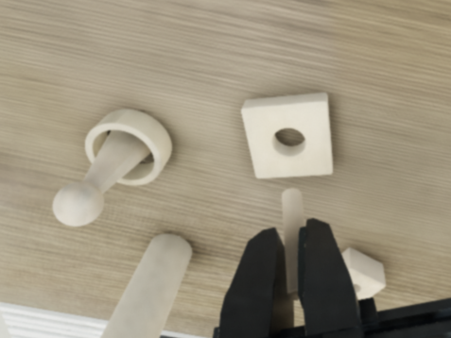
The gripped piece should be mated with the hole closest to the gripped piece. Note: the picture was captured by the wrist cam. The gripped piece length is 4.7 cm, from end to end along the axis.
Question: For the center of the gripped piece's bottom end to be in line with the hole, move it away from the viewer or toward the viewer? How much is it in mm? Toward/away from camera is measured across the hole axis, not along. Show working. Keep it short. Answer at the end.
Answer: Leading end at (291, 193), hole at (288, 143)
Gap along the axis ≈ 32.2 mm
Pushed straight in, it lands at (296, 152)
Its miss has a component of 8.6 px away from the viewer
Scale that way ≈ 1.57 px/mm
Offset = 8.6 / 1.57 = 5.5 mm
Answer: toward, 5.5 mm
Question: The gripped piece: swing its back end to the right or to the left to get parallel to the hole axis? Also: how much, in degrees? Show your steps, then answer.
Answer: Leading end at (291, 193)
30 mm back along its center line: (296, 253)
If it were straight, that would be at (284, 246)
The difference has a component of 12.6 px to the right
At about 2.57 px/mm, that's 12.6 / 2.57 = 4.9 mm
Its back end leans asin(4.9 / 30) = 9° that way, so its leading end points to the left
Answer: left, 9°
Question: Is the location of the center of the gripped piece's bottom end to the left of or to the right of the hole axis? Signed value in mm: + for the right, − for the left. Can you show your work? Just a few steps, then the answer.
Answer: Leading end at (291, 193), hole at (288, 143)
Gap along the axis ≈ 32.2 mm
Pushed straight in, it lands at (296, 152)
Its miss has a component of 9.2 px to the right
Scale that way ≈ 1.91 px/mm
Offset = 9.2 / 1.91 = 4.8 mm
Answer: 4.8
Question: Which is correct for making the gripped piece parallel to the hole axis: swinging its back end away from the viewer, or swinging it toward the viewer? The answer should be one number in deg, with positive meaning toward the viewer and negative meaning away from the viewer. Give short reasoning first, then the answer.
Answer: Leading end at (291, 193)
30 mm back along its center line: (296, 253)
If it were straight, that would be at (284, 246)
The difference has a component of 7.8 px away from the viewer
At about 1.74 px/mm, that's 7.8 / 1.74 = 4.5 mm
Its back end leans asin(4.5 / 30) = 9° that way, so its leading end points toward the viewer
Answer: 9
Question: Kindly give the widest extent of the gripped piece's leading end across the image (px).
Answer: 20 px
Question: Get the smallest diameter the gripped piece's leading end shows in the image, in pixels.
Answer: 12 px
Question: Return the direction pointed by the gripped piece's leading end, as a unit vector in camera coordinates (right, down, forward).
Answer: [-0.08, -0.66, 0.75]
